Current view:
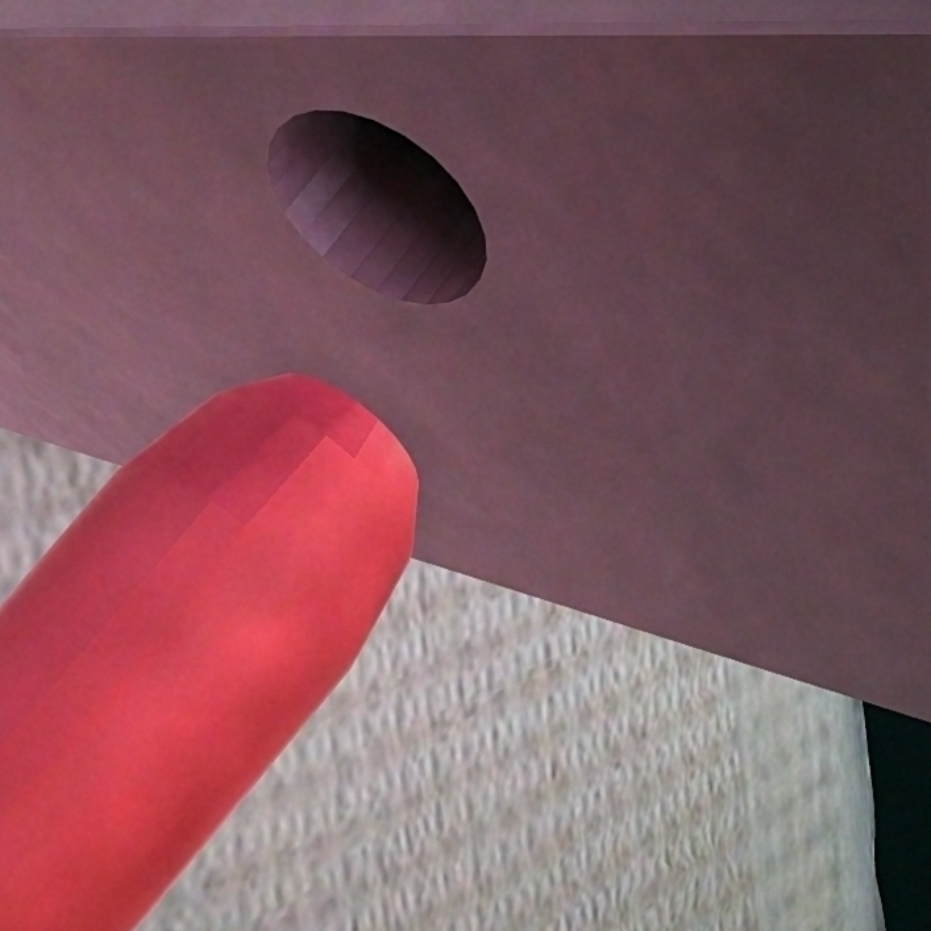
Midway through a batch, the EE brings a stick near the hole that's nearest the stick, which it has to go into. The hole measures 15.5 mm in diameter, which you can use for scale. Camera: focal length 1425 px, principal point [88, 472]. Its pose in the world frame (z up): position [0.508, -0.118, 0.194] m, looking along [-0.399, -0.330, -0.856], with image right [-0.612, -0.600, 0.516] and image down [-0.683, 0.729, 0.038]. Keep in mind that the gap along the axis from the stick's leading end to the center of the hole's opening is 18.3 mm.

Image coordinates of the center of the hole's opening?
[373, 211]

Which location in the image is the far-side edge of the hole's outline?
[334, 268]

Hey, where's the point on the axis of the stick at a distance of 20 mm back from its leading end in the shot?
[86, 733]

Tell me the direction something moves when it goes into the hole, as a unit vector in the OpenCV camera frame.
[0.60, -0.73, 0.33]

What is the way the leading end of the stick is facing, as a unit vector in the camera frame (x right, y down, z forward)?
[0.66, -0.70, 0.27]

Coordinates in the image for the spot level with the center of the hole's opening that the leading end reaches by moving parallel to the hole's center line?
[524, 197]

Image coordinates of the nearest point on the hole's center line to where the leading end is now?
[203, 424]

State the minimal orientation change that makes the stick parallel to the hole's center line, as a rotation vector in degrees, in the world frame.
[5, 0, 2]

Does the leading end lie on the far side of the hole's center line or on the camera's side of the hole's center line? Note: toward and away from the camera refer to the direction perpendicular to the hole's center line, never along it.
Camera's side

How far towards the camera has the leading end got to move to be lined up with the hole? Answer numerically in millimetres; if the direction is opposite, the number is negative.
-9.6

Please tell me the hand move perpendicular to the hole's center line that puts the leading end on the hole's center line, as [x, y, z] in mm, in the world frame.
[0.8, 0.0, -11.5]

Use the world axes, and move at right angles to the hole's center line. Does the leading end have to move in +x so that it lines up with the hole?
Yes

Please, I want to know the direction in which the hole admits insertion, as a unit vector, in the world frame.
[0.00, -1.00, 0.00]

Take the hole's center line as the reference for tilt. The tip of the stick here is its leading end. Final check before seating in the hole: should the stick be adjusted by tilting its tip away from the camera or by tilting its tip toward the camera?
It should be adjusted by tilting its tip 3° away from the camera.
